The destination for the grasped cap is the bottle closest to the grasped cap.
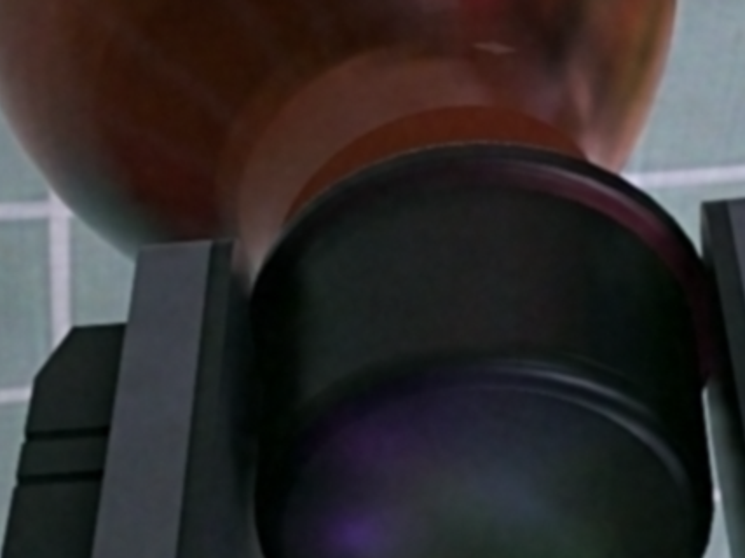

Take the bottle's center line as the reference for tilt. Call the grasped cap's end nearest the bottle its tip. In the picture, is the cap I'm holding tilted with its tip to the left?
No
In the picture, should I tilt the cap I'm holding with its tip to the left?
Yes
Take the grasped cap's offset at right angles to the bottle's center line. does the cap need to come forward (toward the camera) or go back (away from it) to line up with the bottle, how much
back, 2.2 mm
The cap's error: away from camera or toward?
Toward the camera.
